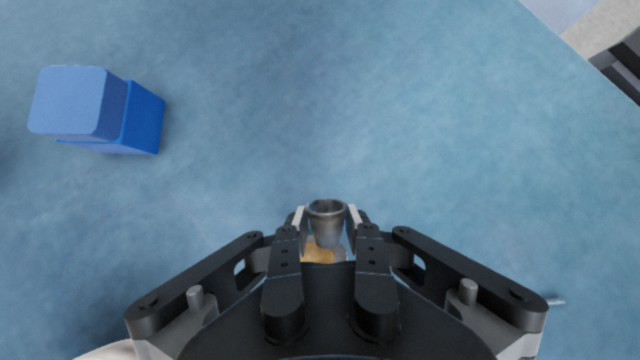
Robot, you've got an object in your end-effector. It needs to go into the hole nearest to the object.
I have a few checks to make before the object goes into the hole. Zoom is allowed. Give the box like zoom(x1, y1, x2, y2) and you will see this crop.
zoom(270, 180, 380, 290)
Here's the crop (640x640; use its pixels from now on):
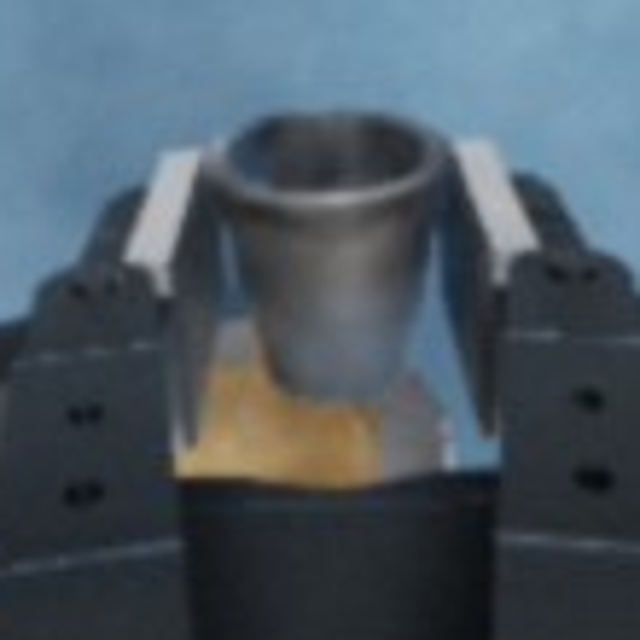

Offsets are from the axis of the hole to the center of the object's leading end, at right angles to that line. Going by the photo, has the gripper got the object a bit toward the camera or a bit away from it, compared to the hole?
A bit away from the camera, 10.4 mm.

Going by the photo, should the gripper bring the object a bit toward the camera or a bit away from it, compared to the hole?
A bit toward the camera, 10.4 mm.

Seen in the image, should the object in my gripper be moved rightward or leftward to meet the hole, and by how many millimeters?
Leftward, 11.5 mm

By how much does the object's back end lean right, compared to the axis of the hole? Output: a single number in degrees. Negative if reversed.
1

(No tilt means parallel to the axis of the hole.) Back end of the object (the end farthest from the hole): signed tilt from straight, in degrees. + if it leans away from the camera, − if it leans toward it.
8°

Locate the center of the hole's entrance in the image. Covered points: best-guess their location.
(254, 441)

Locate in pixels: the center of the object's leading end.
(335, 363)

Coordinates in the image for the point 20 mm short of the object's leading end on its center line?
(330, 228)

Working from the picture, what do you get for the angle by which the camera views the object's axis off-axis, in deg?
57

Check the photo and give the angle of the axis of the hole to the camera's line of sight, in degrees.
46

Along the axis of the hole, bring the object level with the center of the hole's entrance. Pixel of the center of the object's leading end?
(336, 377)

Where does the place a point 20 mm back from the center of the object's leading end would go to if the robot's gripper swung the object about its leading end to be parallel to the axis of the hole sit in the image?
(328, 239)
